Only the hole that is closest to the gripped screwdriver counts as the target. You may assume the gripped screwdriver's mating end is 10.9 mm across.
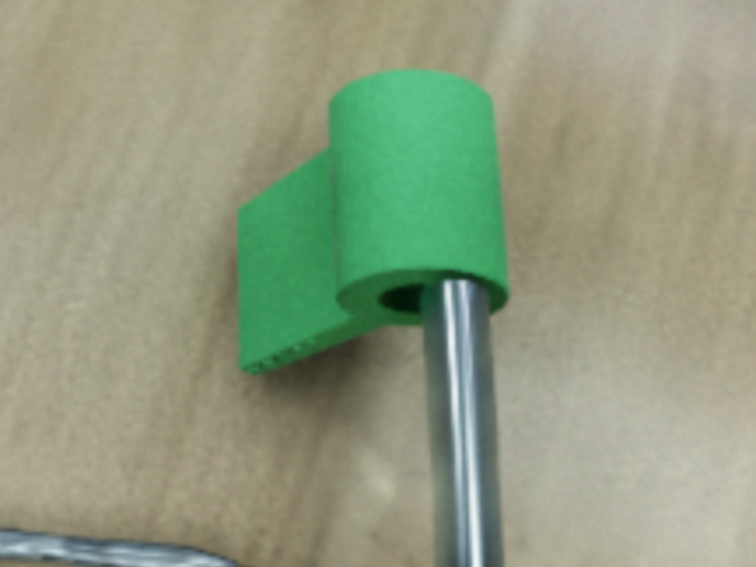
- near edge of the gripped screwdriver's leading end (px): (453, 278)

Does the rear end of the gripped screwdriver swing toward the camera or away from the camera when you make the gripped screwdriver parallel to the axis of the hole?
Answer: away
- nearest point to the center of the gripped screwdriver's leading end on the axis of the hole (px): (423, 308)
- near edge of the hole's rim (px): (421, 283)
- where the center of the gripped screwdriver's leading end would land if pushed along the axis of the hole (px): (453, 284)
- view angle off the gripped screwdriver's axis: 62°
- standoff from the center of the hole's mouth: 1.6 mm

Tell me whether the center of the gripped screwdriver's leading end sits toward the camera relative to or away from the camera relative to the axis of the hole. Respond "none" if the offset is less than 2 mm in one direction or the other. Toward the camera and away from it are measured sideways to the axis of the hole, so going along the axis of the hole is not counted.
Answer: toward

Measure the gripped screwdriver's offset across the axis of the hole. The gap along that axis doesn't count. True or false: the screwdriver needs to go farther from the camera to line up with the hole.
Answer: True
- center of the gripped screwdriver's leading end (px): (454, 293)
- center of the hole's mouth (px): (422, 299)
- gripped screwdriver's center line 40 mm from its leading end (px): (469, 530)
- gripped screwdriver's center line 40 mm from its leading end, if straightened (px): (463, 537)
